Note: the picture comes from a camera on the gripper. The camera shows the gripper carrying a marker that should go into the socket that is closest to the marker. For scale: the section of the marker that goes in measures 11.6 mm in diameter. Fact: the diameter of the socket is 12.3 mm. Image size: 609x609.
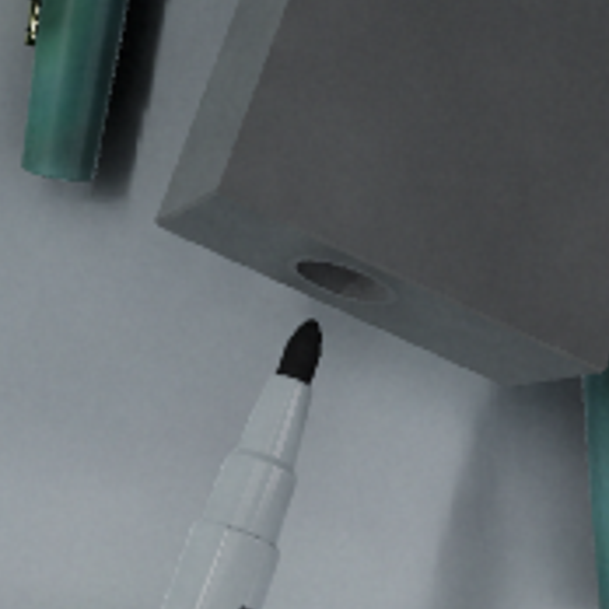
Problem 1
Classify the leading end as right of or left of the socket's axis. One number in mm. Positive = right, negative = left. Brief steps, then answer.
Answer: Leading end at x=313, y=320, socket at x=342, y=281
Gap along the axis ≈ 6.1 mm
Pushed straight in, it lands at x=329, y=277
Its miss has a component of 13.7 px left
Scale that way ≈ 7.96 px/mm
Offset = 13.7 / 7.96 = 1.7 mm
=> -1.7
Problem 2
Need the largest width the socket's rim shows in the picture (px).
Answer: 97 px
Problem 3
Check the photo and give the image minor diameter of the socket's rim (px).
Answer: 27 px
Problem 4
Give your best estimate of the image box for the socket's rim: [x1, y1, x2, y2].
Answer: [296, 260, 388, 301]
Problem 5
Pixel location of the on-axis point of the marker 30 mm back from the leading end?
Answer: x=235, y=544
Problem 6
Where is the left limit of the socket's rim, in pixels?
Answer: x=295, y=265
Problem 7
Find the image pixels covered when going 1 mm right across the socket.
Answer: 8.0
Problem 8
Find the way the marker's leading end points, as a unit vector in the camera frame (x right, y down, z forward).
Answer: [0.35, -0.91, 0.23]
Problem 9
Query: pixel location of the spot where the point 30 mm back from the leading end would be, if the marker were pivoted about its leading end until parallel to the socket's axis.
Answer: x=234, y=544
